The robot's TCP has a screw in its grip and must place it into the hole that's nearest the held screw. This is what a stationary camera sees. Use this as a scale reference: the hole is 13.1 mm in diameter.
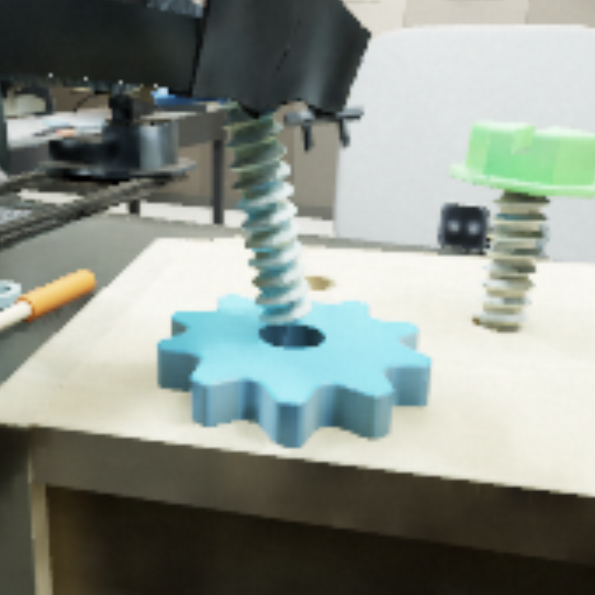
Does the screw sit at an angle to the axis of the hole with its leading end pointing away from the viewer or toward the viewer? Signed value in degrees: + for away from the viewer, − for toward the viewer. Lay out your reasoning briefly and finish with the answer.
If it were straight, the screw would be seen about 69° from end-on
It's seen about 65° from end-on
Its back end leans 69 - 65 = 4° toward the viewer, so its leading end points away from the viewer
So: +4
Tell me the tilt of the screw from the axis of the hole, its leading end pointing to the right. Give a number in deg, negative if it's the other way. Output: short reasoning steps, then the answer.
Leading end at [286, 316]
30 mm back along its center line: [261, 173]
If it were straight, that would be at [290, 169]
The difference has a component of 29.4 px to the left
At about 5.27 px/mm, that's 29.4 / 5.27 = 5.6 mm
Its back end leans asin(5.6 / 30) = 11° that way, so its leading end points to the right
So: +11
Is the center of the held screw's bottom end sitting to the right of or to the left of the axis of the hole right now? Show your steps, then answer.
Leading end at [286, 316], hole at [291, 335]
Gap along the axis ≈ 3.3 mm
Pushed straight in, it lands at [285, 331]
Its miss has a component of 6.1 px to the left
Scale that way ≈ 5.02 px/mm
Offset = 6.1 / 5.02 = 1.2 mm
So: left
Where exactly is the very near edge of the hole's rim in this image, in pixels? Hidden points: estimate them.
[291, 348]
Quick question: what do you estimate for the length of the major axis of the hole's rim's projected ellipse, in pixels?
67 px
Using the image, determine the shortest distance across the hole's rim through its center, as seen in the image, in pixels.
26 px
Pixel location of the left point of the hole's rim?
[258, 333]
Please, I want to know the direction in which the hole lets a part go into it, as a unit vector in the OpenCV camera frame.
[0.00, 0.98, 0.22]
